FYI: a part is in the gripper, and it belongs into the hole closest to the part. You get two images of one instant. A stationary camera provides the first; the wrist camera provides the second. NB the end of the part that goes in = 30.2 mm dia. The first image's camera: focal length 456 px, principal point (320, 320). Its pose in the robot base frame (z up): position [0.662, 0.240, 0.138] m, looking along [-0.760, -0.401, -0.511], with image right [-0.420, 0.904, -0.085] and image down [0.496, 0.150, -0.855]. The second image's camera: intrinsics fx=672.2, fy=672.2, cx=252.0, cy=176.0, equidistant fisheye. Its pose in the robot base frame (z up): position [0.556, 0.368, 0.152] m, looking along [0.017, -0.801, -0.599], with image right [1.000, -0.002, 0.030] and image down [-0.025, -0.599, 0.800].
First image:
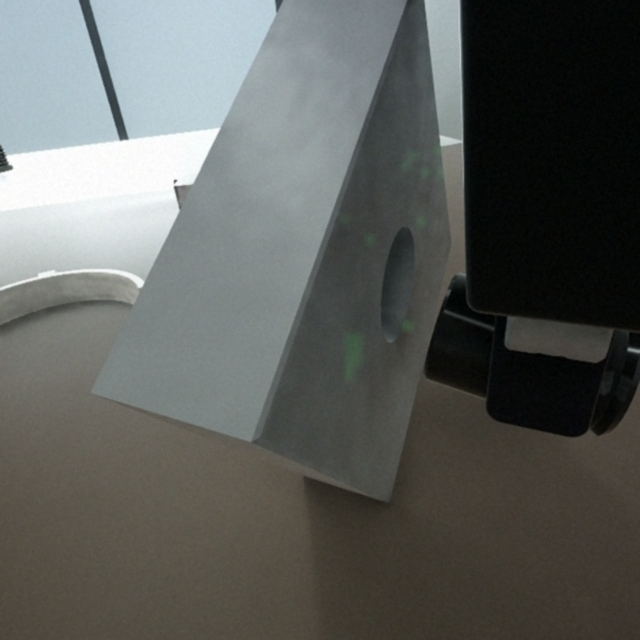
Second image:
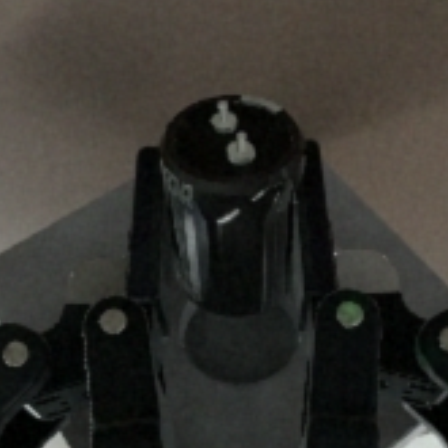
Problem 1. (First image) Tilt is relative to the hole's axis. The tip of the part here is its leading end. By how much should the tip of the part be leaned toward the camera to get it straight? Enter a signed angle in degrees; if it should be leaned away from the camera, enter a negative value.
-4°
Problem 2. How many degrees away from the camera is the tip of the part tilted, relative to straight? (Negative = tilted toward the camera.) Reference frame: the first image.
-4°
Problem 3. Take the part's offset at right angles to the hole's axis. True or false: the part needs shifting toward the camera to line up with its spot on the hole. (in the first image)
True
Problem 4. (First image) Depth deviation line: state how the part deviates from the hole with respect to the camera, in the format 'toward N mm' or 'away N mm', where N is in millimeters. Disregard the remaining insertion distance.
away 5.8 mm
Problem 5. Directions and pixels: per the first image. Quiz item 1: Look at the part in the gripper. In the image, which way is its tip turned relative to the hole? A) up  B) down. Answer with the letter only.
A
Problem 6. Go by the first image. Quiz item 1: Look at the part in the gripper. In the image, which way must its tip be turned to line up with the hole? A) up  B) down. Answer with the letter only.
B
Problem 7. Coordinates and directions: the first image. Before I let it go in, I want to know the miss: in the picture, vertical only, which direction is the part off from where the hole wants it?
Down
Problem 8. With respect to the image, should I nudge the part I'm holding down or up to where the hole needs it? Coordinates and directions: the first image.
up
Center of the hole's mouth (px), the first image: (399, 285)
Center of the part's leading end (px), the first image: (439, 325)
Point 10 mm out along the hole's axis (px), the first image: (436, 289)
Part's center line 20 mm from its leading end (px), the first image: (516, 348)
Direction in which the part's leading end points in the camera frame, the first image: [-0.90, -0.29, 0.32]
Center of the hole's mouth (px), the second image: (239, 327)
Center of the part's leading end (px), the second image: (236, 269)
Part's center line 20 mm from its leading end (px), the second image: (235, 215)
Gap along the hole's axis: 11.2 mm
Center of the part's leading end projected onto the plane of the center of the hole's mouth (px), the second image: (237, 289)
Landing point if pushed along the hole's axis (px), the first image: (399, 319)
